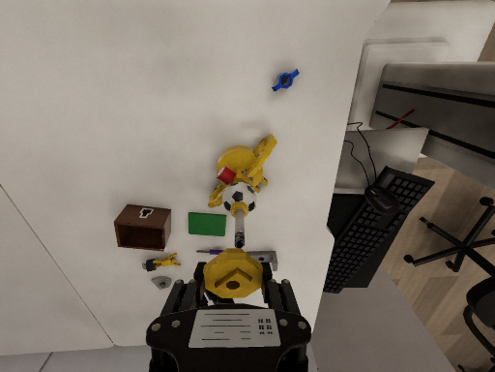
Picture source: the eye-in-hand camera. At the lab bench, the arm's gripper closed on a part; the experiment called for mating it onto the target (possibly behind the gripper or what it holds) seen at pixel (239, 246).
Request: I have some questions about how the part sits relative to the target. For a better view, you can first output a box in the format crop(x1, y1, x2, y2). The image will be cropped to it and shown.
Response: crop(180, 220, 280, 320)
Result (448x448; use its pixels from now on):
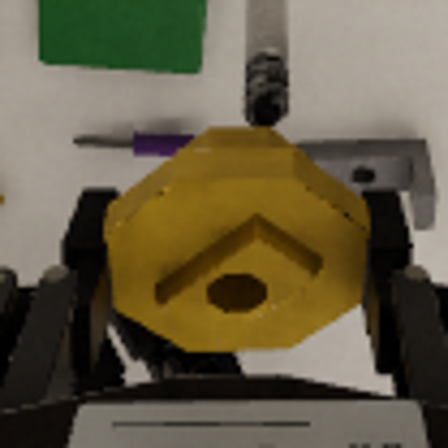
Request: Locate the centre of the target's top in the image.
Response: (266, 119)
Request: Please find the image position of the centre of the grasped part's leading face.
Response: (240, 176)
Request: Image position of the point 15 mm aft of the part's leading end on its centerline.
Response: (238, 238)
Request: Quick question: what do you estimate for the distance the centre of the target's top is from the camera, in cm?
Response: 21.2 cm
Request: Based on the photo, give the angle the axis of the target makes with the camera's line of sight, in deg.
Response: 46
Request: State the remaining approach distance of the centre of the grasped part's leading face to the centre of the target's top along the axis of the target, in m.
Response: 0.0124 m
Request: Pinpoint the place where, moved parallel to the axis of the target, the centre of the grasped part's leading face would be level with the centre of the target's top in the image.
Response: (241, 129)
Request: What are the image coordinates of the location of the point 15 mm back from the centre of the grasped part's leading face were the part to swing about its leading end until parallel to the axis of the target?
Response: (238, 239)
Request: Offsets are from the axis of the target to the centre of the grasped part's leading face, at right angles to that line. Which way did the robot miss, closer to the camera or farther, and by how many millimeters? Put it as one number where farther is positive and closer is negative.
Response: +3.0 mm
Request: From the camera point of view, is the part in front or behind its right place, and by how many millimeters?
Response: Behind, 3.0 mm
